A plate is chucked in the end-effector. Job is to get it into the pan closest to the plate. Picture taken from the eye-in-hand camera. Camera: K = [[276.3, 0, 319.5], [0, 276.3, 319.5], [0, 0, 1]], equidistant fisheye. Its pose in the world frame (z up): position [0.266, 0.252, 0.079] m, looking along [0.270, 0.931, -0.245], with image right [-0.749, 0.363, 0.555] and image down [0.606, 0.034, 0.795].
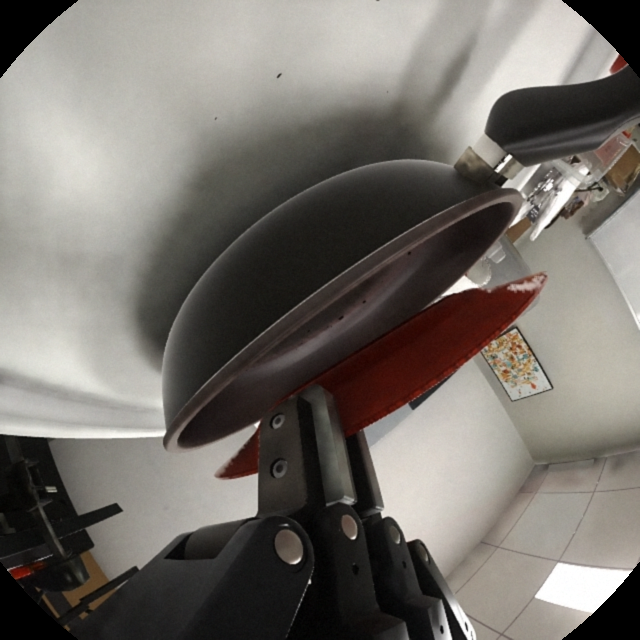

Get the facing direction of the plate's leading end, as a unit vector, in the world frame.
[-0.07, 0.01, -1.00]
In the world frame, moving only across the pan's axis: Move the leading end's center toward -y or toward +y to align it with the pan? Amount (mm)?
Unclear from this view: somewhere between 4 mm +y and 18 mm +y. I'd look again from closer, or from another side.
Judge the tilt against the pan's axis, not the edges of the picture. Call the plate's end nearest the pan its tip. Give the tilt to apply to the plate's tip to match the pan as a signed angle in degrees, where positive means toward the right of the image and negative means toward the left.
-4°
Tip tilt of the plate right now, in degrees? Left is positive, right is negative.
-4°
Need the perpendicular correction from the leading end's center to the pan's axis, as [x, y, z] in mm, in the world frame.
[4.8, 14.4, 0.0]
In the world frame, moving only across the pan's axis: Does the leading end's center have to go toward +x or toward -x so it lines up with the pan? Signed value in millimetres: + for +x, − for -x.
5
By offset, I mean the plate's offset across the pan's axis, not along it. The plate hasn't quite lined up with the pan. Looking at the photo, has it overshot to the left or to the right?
It has overshot to the right.
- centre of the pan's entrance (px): (360, 346)
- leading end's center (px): (367, 352)
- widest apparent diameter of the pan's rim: 417 px
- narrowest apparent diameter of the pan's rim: 59 px
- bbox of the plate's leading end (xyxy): [274, 291, 455, 405]
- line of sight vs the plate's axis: 87°
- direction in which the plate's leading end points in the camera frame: [-0.50, -0.84, 0.23]
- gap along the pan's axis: 8 mm
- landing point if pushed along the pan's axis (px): (361, 343)
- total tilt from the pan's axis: 4°
